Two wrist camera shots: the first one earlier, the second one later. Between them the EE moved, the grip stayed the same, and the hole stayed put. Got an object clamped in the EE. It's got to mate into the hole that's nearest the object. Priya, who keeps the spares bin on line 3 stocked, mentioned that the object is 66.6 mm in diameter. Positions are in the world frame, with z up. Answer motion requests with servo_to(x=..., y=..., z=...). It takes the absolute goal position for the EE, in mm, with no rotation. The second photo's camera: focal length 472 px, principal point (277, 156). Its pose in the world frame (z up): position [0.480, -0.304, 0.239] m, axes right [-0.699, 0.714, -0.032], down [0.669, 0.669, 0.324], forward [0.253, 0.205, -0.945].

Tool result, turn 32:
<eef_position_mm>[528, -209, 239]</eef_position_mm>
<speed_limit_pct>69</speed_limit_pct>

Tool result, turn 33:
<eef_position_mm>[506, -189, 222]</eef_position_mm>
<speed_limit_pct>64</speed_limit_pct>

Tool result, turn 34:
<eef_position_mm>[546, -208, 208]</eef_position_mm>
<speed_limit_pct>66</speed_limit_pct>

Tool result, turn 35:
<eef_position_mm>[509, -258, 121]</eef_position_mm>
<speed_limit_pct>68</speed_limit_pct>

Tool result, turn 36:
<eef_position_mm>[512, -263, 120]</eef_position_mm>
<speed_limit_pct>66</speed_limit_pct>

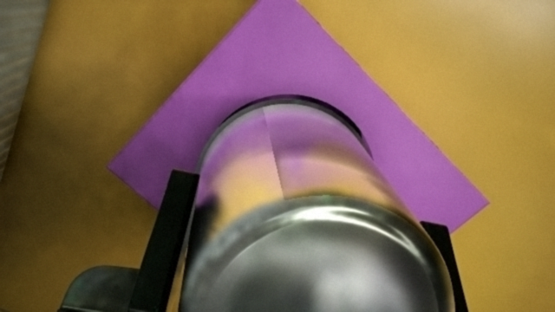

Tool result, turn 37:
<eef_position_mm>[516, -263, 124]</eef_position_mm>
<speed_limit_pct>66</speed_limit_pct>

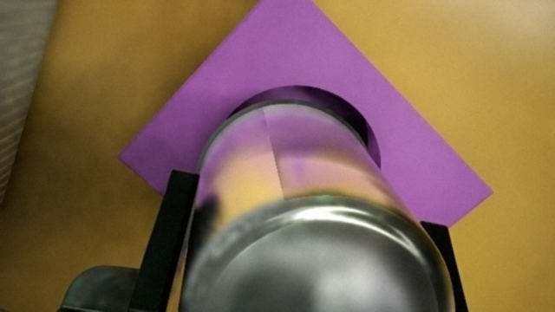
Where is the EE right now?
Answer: [516, -263, 124]
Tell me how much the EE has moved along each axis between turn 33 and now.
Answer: [10, -74, -98]
